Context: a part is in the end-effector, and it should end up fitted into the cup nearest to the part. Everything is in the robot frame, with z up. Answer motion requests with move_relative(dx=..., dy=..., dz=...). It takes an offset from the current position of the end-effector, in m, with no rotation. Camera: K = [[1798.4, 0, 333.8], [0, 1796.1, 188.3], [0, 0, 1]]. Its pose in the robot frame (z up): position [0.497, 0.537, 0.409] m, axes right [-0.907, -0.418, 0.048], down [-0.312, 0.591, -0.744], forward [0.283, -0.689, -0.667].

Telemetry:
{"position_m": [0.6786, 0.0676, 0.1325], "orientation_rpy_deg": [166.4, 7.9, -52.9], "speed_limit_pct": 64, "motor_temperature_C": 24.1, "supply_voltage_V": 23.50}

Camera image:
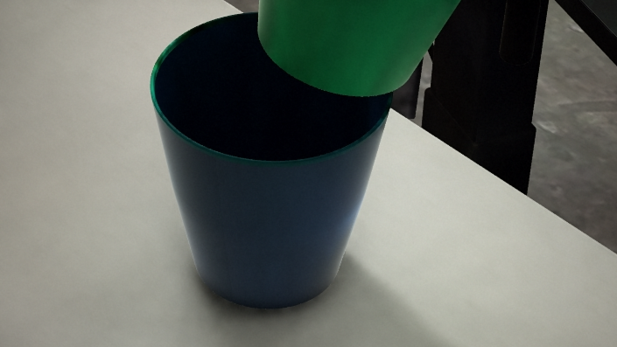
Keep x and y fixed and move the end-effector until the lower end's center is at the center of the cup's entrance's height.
move_relative(dx=0.0000, dy=0.0000, dz=-0.0150)
